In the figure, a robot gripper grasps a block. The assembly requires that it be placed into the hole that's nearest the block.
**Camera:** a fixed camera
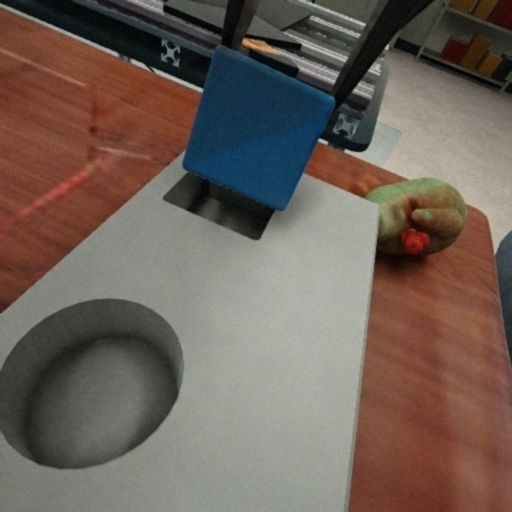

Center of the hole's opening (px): (229, 192)
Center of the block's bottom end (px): (241, 178)
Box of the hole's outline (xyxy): [160, 153, 286, 242]
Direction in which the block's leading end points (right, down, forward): [-0.37, 0.81, 0.46]
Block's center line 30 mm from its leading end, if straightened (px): (266, 80)
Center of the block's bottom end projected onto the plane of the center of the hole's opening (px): (237, 193)
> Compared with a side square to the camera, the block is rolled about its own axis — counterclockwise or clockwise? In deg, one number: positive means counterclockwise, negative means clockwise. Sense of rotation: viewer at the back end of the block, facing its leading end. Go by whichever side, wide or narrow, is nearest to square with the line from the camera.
-4
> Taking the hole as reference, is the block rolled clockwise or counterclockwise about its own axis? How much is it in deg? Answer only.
Counterclockwise, 6 deg
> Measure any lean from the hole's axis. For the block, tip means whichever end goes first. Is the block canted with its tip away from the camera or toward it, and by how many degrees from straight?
Tip toward the camera, 18°
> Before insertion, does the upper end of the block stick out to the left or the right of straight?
right
